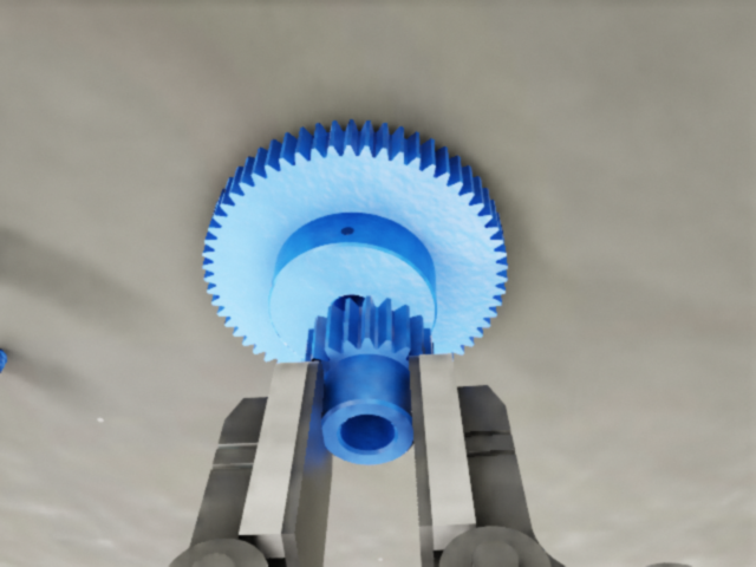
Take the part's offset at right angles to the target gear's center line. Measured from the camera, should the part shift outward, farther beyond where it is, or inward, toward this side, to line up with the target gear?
Outward
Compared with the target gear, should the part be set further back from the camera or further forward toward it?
Further back
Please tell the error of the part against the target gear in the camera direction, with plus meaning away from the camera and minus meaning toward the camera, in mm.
-7.6 mm
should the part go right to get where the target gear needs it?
no
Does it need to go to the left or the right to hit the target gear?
left
